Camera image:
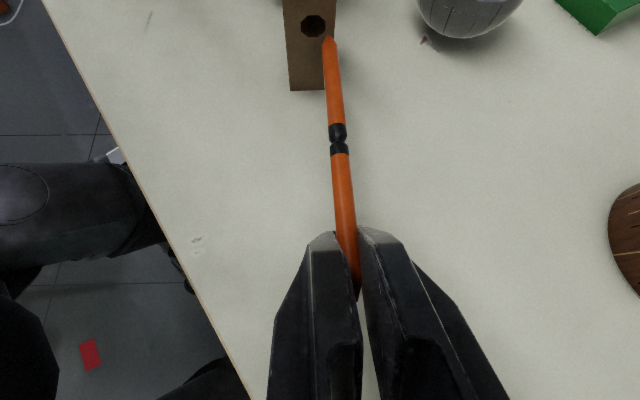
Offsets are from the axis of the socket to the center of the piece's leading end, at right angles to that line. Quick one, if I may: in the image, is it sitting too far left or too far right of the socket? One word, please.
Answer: right

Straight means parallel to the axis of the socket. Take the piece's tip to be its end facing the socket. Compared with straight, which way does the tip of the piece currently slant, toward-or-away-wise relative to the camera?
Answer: Away from the camera

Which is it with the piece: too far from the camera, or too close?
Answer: Too far from the camera, 4 mm.

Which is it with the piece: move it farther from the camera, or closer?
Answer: Move it closer to the camera, 4 mm.
